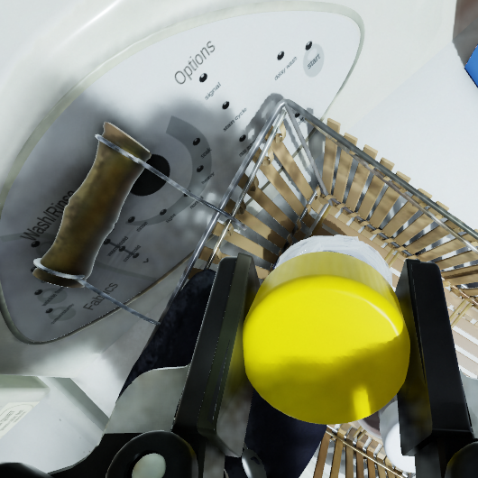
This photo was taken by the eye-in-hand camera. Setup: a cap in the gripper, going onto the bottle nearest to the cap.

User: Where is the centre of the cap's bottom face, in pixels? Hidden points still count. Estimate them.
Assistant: [327, 325]

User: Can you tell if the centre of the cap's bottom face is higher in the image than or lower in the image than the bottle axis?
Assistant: lower

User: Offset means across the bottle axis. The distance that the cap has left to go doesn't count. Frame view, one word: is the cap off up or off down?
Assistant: down

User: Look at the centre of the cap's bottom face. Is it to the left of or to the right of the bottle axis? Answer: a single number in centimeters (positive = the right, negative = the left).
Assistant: -0.36

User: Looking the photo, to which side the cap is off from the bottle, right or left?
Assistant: Left

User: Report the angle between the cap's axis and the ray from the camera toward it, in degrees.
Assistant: 28

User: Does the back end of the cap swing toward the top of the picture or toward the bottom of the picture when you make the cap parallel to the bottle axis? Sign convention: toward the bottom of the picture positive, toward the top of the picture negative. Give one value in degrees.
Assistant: -18

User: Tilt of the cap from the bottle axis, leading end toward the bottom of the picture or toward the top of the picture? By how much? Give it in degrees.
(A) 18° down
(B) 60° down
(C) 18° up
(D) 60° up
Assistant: C

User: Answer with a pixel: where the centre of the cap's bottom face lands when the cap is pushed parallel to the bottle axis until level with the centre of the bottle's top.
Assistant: [328, 316]

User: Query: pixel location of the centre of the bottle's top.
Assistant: [341, 294]
